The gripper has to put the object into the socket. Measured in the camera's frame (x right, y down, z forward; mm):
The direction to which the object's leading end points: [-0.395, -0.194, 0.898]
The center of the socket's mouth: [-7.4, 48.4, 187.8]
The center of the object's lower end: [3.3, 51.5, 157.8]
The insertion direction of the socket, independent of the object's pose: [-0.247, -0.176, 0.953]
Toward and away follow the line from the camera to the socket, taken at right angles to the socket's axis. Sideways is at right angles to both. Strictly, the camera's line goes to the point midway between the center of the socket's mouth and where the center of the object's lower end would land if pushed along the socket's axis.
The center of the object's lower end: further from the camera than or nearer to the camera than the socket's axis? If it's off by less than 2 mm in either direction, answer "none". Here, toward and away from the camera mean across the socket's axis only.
none
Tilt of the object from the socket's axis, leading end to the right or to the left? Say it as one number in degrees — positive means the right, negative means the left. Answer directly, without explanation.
-7
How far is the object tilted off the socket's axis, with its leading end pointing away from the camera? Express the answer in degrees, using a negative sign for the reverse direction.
-5
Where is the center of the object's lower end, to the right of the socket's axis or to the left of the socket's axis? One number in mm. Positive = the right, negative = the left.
+3.7
